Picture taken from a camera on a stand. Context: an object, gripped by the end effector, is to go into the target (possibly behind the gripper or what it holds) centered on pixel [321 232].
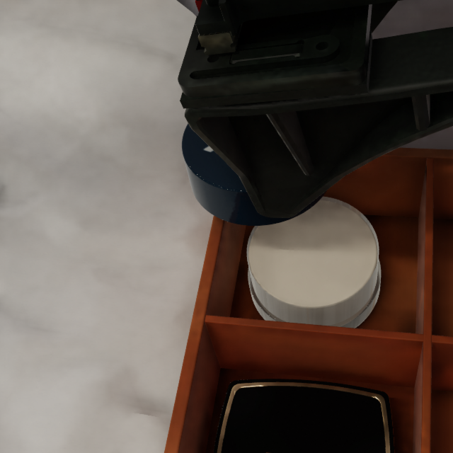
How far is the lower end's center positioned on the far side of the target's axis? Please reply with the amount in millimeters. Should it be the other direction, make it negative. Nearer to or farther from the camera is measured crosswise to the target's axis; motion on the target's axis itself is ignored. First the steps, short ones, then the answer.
Lower end at [261, 170], target at [321, 232]
Gap along the axis ≈ 12.8 mm
Pushed straight in, it lands at [264, 189]
Its miss has a component of 49.4 px further from the camera
Scale that way ≈ 1.98 px/mm
Offset = 49.4 / 1.98 = 24.9 mm
Final answer: 24.9
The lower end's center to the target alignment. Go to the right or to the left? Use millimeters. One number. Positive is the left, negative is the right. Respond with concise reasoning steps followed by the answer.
Lower end at [261, 170], target at [321, 232]
Gap along the axis ≈ 12.8 mm
Pushed straight in, it lands at [264, 189]
Its miss has a component of 52.6 px to the left
Scale that way ≈ 2.45 px/mm
Offset = 52.6 / 2.45 = 21.5 mm
Final answer: -21.5
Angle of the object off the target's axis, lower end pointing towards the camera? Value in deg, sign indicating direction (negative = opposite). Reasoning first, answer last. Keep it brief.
If it were straight, the object would be seen about 39° from end-on
It's seen about 44° from end-on
Its upper end leans 44 - 39 = 5° further from the camera, so its lower end points nearer to the camera
Final answer: 5
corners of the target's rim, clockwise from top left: [238, 149], [427, 157], [424, 334], [204, 315]
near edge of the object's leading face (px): [265, 225]
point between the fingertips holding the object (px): [310, 153]
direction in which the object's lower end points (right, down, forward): [0.14, 0.63, 0.77]
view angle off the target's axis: 34 deg
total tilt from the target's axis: 5 deg
